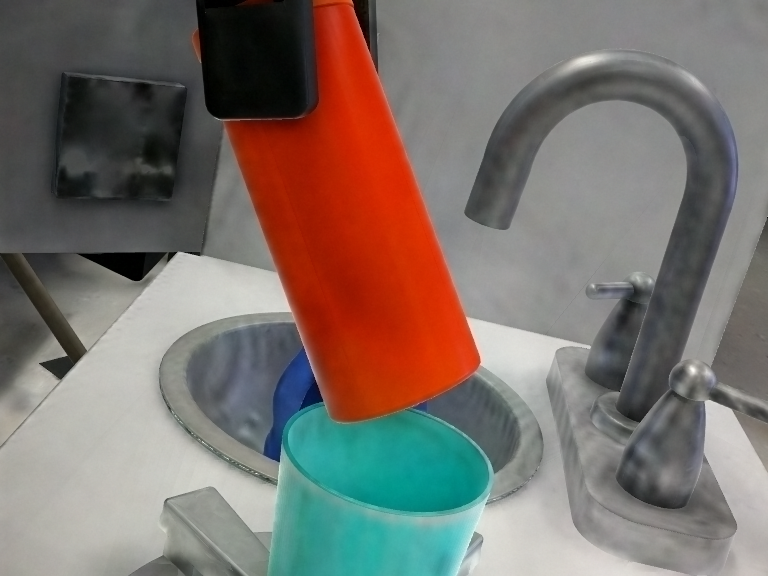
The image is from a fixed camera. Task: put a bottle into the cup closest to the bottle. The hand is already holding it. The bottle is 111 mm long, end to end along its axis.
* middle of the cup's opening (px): x=389, y=451
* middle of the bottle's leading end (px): x=406, y=391
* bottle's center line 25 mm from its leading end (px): x=366, y=286
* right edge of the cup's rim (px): x=488, y=477
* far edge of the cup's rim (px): x=400, y=406
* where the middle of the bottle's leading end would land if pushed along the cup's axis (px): x=391, y=452
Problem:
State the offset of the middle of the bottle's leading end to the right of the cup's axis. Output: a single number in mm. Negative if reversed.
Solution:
0.5
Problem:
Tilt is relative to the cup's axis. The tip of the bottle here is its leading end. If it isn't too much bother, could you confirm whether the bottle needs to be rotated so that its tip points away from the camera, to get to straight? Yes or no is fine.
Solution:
Yes
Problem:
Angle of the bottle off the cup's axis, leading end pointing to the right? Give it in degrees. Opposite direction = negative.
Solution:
35
